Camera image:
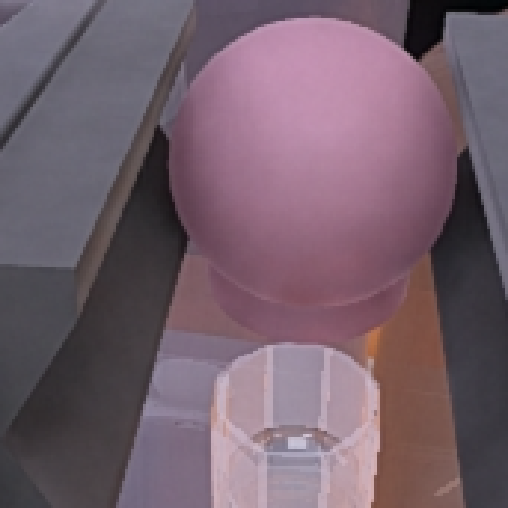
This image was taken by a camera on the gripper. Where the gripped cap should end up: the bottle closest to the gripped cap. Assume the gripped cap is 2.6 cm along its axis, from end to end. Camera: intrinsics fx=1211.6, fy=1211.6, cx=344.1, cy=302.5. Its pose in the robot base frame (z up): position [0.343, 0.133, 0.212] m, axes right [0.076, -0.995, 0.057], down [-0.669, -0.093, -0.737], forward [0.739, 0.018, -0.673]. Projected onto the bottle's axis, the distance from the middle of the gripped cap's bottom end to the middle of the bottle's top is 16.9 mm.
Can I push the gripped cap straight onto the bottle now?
Yes. It's lined up and straight, so slide it straight on.

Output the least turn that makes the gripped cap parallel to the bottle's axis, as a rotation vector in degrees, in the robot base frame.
[0, 0, 0]

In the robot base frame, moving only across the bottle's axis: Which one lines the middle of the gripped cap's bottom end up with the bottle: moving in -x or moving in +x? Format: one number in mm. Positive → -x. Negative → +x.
+0.2

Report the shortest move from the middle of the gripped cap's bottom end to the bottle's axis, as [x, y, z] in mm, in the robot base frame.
[-0.2, 0.4, 0.0]

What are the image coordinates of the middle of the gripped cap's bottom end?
(307, 275)

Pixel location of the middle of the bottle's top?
(298, 397)

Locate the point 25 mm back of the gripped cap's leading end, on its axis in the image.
(319, 44)

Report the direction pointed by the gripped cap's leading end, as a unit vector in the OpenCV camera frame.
[-0.06, 0.74, 0.67]

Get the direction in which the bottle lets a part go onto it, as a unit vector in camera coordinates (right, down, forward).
[-0.06, 0.74, 0.67]

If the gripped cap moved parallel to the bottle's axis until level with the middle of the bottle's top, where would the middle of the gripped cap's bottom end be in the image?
(302, 396)

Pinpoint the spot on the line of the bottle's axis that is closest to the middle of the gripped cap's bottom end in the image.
(303, 276)
